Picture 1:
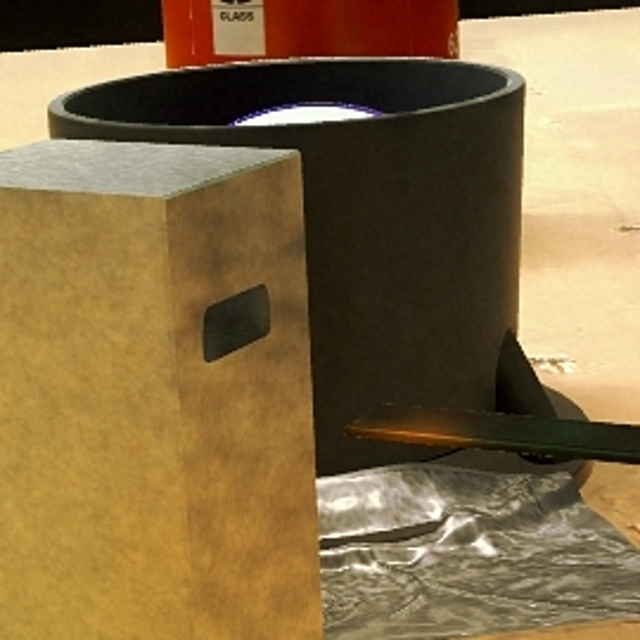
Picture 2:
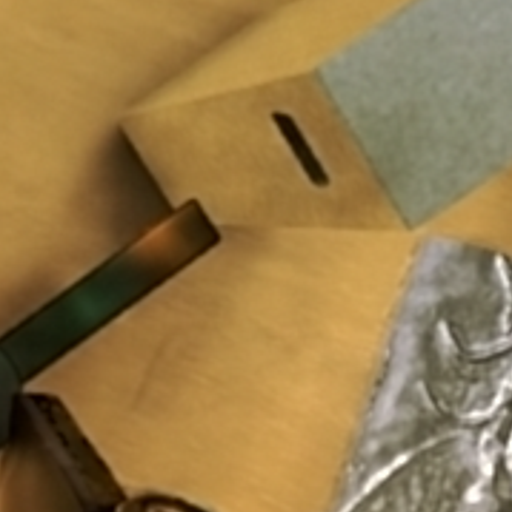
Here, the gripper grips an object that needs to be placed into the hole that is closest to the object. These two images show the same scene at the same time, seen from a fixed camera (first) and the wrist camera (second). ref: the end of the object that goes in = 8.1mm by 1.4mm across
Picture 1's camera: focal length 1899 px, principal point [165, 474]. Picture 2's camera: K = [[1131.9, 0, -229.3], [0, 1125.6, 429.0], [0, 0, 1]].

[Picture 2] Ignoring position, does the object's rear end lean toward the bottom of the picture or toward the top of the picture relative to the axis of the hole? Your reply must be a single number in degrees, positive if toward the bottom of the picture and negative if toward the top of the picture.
2
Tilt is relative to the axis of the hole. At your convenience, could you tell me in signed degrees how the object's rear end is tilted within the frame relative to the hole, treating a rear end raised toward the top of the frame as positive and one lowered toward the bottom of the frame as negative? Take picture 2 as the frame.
-2°
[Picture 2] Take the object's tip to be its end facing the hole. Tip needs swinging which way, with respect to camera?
Toward the camera.
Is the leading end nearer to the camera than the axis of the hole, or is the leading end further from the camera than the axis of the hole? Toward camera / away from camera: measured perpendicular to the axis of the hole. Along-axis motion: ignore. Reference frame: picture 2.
further
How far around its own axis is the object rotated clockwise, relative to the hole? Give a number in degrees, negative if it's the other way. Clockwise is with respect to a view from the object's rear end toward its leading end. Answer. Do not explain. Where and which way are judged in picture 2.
-2
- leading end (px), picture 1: [361, 419]
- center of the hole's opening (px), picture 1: [236, 322]
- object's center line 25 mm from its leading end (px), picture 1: [601, 437]
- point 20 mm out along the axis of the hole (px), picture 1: [414, 341]
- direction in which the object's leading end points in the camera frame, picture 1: [-0.82, -0.08, 0.56]
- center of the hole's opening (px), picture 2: [301, 149]
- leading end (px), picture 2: [209, 217]
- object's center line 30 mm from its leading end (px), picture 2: [44, 339]
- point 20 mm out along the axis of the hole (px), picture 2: [177, 234]
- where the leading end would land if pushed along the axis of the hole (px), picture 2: [280, 168]
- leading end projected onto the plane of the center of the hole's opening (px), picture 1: [257, 404]
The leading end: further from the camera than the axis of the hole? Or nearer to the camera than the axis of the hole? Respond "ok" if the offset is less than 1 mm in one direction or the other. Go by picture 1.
further
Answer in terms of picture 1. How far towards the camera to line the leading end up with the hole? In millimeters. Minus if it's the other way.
6
